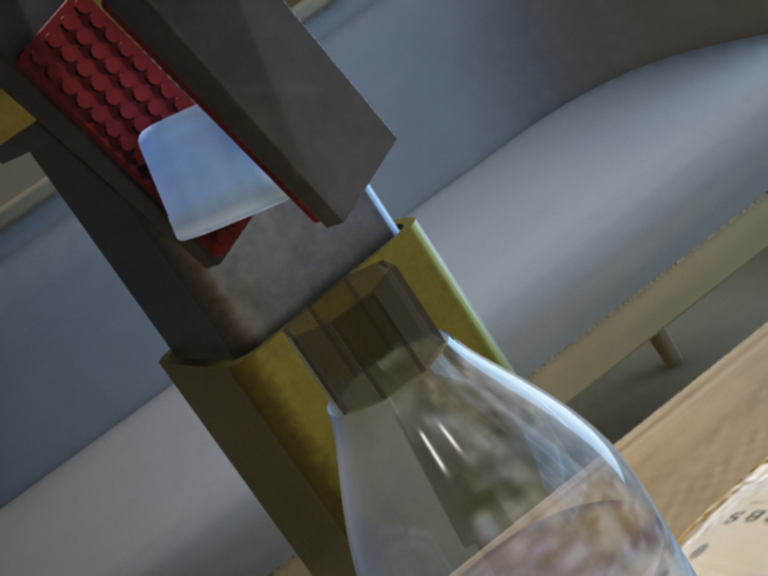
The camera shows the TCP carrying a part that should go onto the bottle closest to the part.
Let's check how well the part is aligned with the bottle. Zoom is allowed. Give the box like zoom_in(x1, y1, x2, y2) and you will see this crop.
zoom_in(120, 40, 490, 410)
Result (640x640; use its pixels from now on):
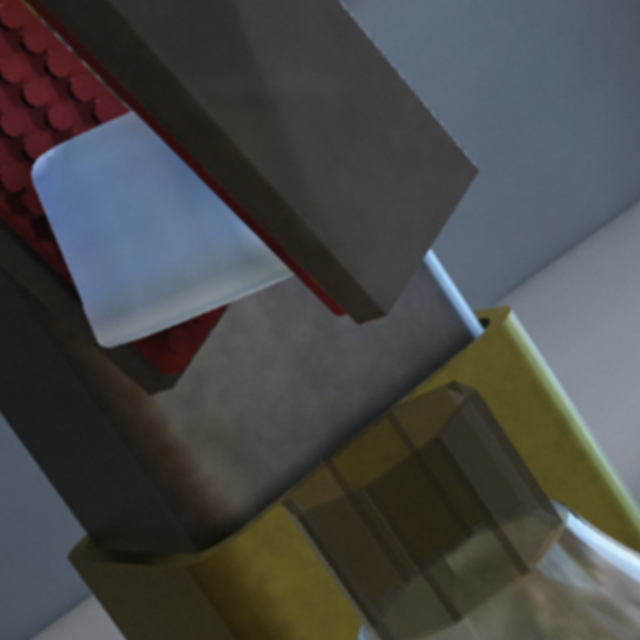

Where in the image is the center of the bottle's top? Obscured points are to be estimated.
[377, 447]

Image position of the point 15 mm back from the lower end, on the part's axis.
[181, 172]

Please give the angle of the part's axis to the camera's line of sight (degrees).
88.6°

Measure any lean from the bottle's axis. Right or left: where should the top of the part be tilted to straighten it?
left

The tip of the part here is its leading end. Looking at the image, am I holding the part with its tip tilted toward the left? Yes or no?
Yes

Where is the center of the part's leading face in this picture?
[234, 297]

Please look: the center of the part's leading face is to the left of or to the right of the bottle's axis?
Left

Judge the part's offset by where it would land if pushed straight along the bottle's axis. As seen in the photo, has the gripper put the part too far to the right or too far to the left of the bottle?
It has put it too far to the left.

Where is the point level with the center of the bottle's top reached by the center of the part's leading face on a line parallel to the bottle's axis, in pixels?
[347, 463]

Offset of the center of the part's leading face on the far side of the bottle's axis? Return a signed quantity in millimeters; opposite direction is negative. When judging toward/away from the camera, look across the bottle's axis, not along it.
2

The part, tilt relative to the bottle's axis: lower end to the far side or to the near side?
Near side

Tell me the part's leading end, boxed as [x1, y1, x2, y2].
[102, 241, 366, 352]

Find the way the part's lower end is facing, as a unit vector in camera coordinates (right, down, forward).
[0.38, 0.92, 0.11]

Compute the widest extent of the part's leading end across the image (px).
286 px

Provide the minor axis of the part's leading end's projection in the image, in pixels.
7 px
